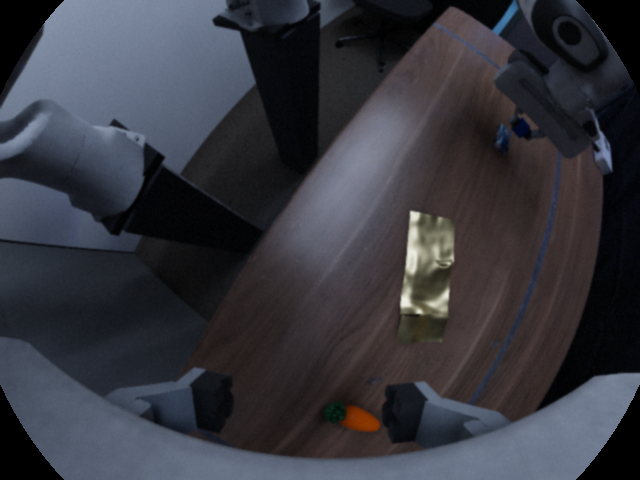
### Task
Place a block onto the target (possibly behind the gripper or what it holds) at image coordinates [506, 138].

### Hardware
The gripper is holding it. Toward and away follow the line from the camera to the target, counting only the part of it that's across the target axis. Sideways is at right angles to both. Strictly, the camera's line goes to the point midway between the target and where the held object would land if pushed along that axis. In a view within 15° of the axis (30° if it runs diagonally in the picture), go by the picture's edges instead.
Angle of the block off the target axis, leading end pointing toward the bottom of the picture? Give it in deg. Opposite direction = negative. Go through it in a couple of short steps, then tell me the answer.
Leading end at [516, 130]
20 mm back along its center line: [523, 126]
If it were straight, that would be at [523, 126]
The difference has a component of 0.1 px toward the bottom of the picture
At about 0.55 px/mm, that's 0.1 / 0.55 = 0.2 mm
Its tail end leans asin(0.2 / 20) = 1° that way, so its leading end points toward the top of the picture
Answer: -1
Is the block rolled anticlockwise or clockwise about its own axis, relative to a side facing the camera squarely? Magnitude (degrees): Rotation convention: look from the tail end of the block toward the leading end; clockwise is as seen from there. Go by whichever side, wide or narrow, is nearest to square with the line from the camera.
Unclear from this view: somewhere between 6° clockwise and 29° anticlockwise. I'd look again from closer, or from another side.
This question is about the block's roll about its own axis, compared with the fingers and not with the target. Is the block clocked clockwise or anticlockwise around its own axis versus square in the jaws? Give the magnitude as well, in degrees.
Unclear from this view: somewhere between 32° clockwise and 3° anticlockwise. I'd look again from closer, or from another side.
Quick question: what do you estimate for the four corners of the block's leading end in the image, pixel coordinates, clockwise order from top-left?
[514, 122], [522, 132], [519, 138], [510, 128]
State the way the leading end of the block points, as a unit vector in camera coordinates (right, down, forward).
[0.00, 0.08, 1.00]
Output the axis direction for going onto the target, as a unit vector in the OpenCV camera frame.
[-0.01, 0.10, 0.99]
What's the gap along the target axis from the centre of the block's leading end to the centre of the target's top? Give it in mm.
Hard to tell at this size: probably 18 to 73 mm. A closer look would settle it.
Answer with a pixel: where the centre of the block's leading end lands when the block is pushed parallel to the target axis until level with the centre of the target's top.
[507, 137]
